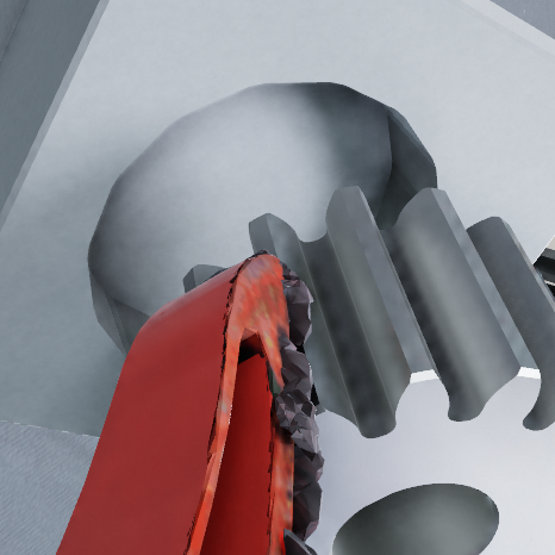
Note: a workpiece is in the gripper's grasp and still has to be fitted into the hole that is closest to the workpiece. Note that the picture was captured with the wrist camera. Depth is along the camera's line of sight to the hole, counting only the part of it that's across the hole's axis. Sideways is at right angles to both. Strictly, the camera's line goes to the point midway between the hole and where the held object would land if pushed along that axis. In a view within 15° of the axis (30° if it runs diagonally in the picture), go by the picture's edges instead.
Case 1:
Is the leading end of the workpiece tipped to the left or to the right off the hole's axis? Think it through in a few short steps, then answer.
Leading end at [350, 347]
20 mm back along its center line: [399, 494]
If it were straight, that would be at [431, 481]
The difference has a component of 33.6 px to the left
At about 10.76 px/mm, that's 33.6 / 10.76 = 3.1 mm
Its back end leans asin(3.1 / 20) = 9° that way, so its leading end points to the right
=> Right
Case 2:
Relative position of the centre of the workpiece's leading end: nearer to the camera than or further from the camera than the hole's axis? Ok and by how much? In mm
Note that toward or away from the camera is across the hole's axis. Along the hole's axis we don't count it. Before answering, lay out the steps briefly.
Leading end at [350, 347], hole at [273, 253]
Gap along the axis ≈ 20.3 mm
Pushed straight in, it lands at [287, 243]
Its miss has a component of 1.3 px nearer to the camera
Scale that way ≈ 6.34 px/mm
Offset = 1.3 / 6.34 = 0.2 mm
=> Nearer, 0.2 mm
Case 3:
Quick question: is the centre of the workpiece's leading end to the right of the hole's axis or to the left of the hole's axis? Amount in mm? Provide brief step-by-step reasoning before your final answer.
Leading end at [350, 347], hole at [273, 253]
Gap along the axis ≈ 20.3 mm
Pushed straight in, it lands at [287, 243]
Its miss has a component of 17.4 px to the right
Scale that way ≈ 8.2 px/mm
Offset = 17.4 / 8.2 = 2.1 mm
=> Right, 2.1 mm
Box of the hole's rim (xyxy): [89, 82, 438, 391]
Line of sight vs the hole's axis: 40°
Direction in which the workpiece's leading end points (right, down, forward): [-0.20, -0.68, 0.71]
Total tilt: 9°
